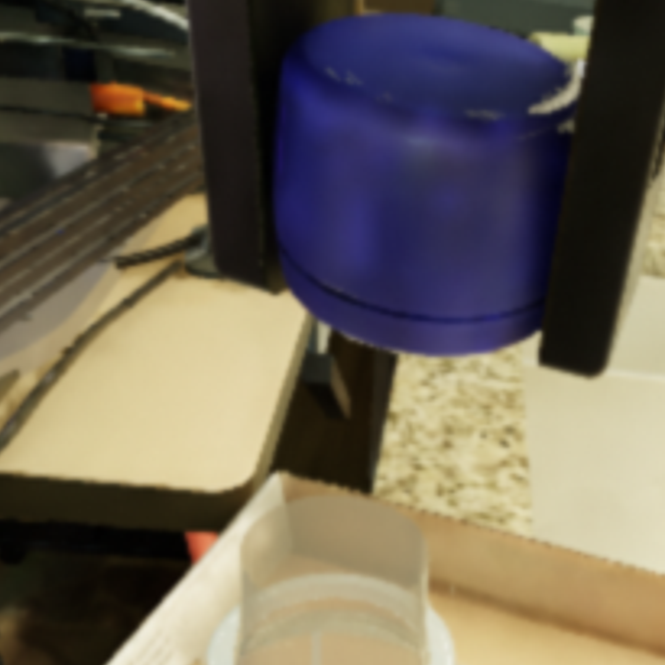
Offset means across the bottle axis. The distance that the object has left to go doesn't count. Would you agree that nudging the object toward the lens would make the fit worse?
No

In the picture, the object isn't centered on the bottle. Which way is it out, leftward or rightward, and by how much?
Rightward, 8.3 mm

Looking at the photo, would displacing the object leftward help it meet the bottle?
Yes

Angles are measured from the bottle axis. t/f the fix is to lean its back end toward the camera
false

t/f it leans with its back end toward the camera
true

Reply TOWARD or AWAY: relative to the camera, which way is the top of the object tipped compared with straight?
TOWARD
